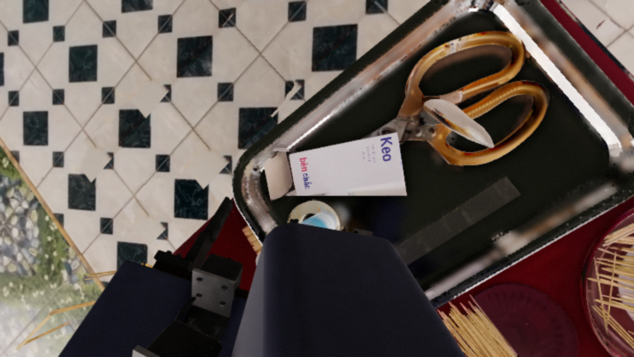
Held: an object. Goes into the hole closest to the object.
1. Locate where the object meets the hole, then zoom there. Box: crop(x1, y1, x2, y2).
crop(290, 180, 400, 290)
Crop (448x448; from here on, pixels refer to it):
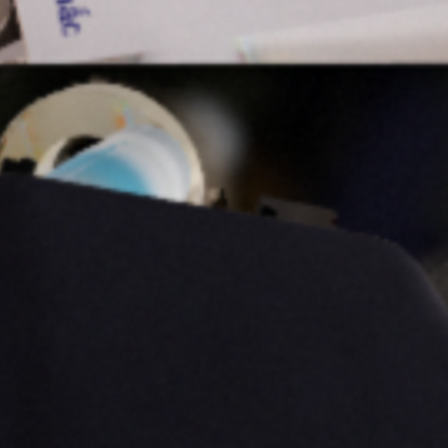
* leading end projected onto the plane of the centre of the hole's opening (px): (155, 163)
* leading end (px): (146, 170)
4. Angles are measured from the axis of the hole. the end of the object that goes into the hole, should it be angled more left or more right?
left
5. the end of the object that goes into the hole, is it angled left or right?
right
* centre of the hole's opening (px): (88, 195)
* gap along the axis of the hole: 9.5 mm
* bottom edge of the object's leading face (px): (150, 217)
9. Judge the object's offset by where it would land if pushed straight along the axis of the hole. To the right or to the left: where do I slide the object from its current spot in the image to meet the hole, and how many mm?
To the left, 15.6 mm
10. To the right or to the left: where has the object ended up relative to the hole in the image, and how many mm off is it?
To the right, 15.6 mm
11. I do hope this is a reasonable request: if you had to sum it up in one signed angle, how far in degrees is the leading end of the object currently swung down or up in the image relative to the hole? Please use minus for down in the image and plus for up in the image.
+10°
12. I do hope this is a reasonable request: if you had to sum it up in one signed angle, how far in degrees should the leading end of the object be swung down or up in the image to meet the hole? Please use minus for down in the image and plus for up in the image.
-10°
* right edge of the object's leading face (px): (191, 176)
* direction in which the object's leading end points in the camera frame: [0.46, -0.18, 0.87]
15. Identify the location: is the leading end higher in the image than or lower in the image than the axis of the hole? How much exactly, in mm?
7.9 mm higher
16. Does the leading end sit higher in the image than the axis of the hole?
yes
